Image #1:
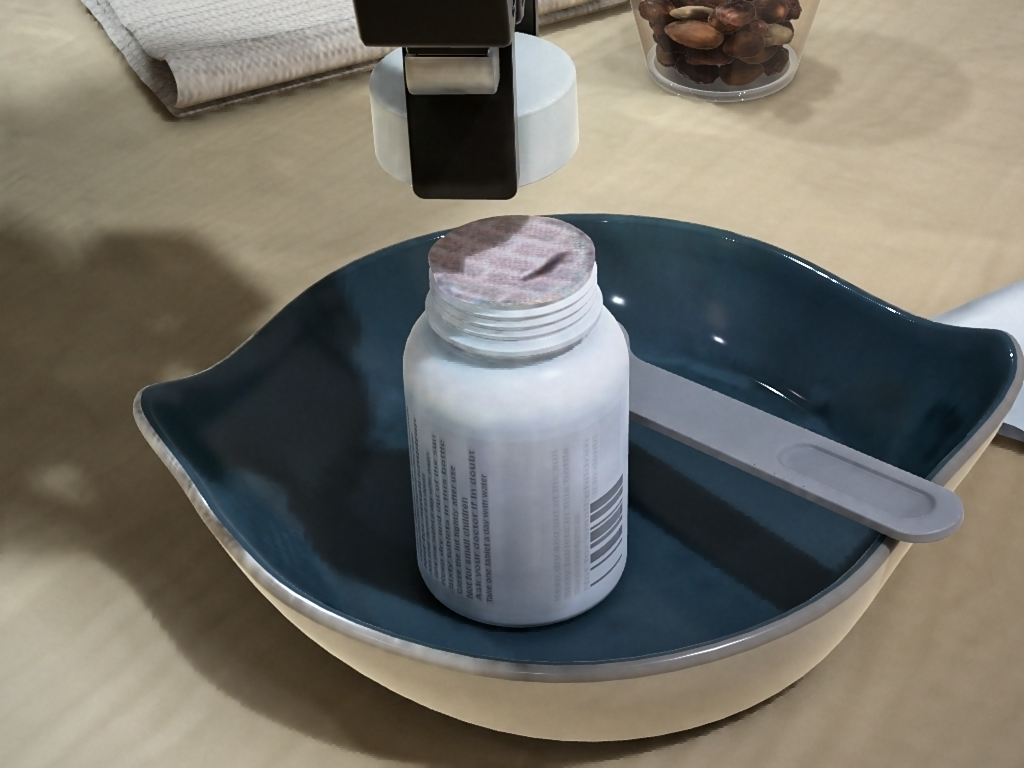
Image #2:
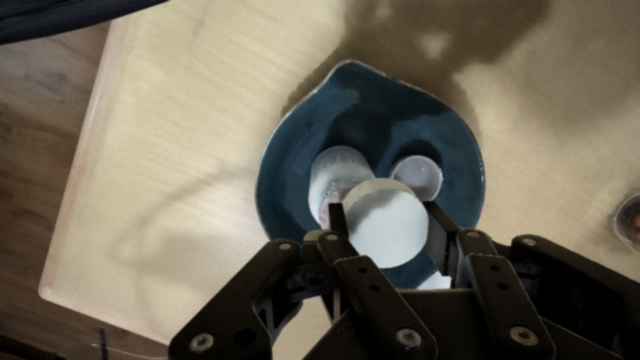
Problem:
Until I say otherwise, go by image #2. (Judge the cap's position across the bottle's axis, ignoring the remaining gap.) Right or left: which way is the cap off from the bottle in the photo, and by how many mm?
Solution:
Right, 16.7 mm
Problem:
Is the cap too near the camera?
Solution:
Yes
